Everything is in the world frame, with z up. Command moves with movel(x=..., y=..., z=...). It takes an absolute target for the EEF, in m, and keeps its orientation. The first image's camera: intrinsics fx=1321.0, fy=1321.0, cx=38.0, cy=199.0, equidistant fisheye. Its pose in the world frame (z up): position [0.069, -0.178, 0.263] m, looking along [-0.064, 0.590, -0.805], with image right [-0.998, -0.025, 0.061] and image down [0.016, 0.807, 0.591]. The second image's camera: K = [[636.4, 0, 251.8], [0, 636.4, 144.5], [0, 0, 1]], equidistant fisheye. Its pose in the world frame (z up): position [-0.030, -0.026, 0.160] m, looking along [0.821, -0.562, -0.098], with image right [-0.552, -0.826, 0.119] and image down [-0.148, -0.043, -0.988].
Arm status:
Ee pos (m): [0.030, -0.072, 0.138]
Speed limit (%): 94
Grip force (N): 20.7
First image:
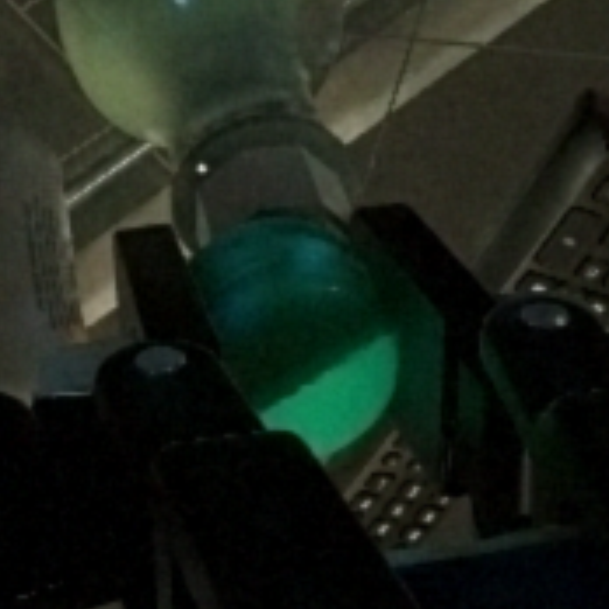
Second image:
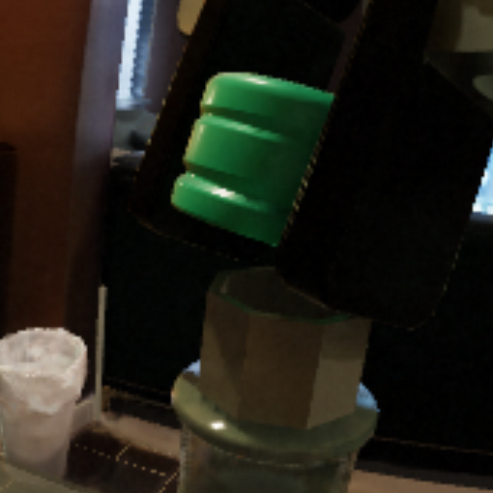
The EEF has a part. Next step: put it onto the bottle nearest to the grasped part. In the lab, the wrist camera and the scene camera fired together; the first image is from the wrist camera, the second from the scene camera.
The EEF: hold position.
movel(x=0.030, y=-0.072, z=0.138)
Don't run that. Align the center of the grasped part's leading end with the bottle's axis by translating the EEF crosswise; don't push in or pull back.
movel(x=0.027, y=-0.074, z=0.138)
